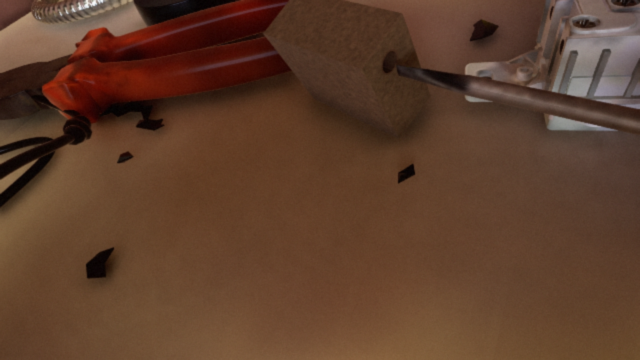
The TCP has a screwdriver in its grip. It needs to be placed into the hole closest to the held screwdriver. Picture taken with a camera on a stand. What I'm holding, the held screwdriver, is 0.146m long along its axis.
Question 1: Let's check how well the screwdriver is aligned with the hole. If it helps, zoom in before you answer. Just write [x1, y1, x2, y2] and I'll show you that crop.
[350, 0, 510, 160]
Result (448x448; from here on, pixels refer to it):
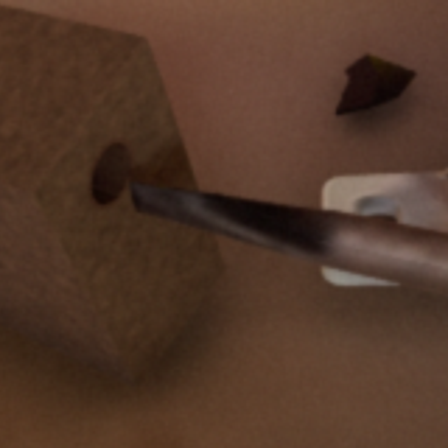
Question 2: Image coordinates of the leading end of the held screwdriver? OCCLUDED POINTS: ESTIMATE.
(133, 196)
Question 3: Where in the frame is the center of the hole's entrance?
(111, 174)
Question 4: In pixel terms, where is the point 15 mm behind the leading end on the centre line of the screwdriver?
(282, 228)
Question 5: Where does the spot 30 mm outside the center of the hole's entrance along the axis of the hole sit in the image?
(407, 270)
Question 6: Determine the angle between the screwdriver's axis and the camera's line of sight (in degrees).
64.4
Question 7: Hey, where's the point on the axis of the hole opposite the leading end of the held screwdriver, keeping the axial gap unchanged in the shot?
(130, 180)
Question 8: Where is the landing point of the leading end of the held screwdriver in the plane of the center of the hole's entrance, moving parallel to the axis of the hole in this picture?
(114, 190)
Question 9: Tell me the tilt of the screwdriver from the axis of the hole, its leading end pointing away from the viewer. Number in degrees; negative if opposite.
-7.3
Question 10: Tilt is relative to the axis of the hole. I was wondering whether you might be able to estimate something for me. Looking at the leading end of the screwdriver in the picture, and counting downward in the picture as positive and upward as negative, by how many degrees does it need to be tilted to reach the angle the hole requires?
-5.5°
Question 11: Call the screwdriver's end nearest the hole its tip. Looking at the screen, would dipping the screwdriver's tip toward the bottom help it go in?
No
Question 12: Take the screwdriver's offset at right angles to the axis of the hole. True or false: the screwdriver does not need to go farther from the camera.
True
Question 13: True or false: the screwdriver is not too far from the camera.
False
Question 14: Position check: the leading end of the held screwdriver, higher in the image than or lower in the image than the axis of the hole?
lower
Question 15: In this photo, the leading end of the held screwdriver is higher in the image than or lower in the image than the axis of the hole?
lower
